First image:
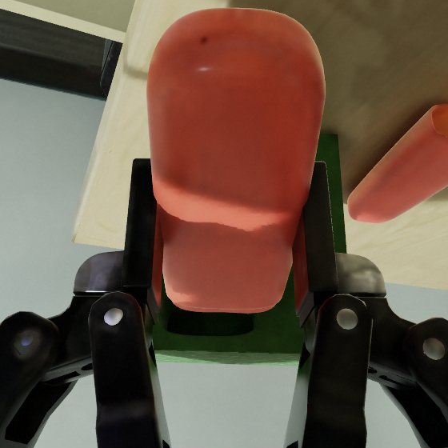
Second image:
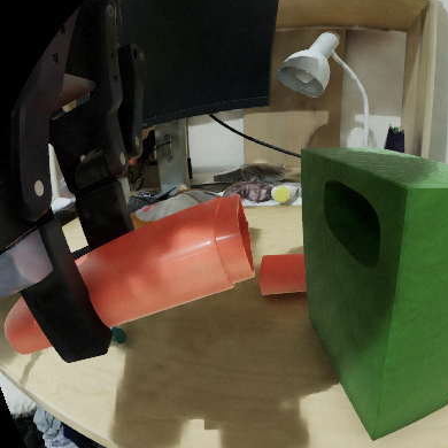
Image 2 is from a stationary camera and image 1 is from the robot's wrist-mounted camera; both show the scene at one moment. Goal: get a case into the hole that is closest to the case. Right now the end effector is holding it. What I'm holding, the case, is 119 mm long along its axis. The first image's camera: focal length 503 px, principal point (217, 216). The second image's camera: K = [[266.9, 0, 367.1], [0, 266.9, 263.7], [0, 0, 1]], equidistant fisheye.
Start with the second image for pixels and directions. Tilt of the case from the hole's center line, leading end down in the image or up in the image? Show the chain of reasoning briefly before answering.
Leading end at (245, 229)
50 mm back along its center line: (114, 277)
If it were straight, that would be at (104, 257)
The difference has a component of 21.8 px down in the image
At about 3.14 px/mm, that's 21.8 / 3.14 = 6.9 mm
Its back end leans asin(6.9 / 50) = 8° that way, so its leading end points up in the image
=> up
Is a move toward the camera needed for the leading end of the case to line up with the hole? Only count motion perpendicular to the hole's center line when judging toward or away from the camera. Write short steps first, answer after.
The second image: leading end at (245, 229), hole at (345, 218)
The first image: leading end at (224, 290), hole at (208, 311)
Let g be the gap along the axis, d the offset away from the second image's camera, and s the offset downward in the second image
s ≈ -0.8 mm
In the second image it looks 30.8 mm out along the axis: 0.93 g + 0.36 d = 30.8
In the first image it looks 7.2 mm across the axis (right is positive): 0.98 d - 0.18 s = 7.2
Solving: g = 30.3 mm, d = 7.2 mm
=> yes
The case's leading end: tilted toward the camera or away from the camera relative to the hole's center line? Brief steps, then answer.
Leading end at (245, 229)
50 mm back along its center line: (114, 277)
If it were straight, that would be at (104, 257)
The difference has a component of 5.1 px away from the camera
At about 1.38 px/mm, that's 5.1 / 1.38 = 3.7 mm
Its back end leans asin(3.7 / 50) = 4° that way, so its leading end points toward the camera
=> toward
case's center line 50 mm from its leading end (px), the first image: (228, 221)
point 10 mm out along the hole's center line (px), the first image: (207, 306)
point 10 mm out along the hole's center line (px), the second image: (314, 222)
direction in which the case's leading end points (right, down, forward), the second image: [0.90, -0.30, 0.32]
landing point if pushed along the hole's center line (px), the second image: (337, 216)
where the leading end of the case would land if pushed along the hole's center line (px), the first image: (224, 308)
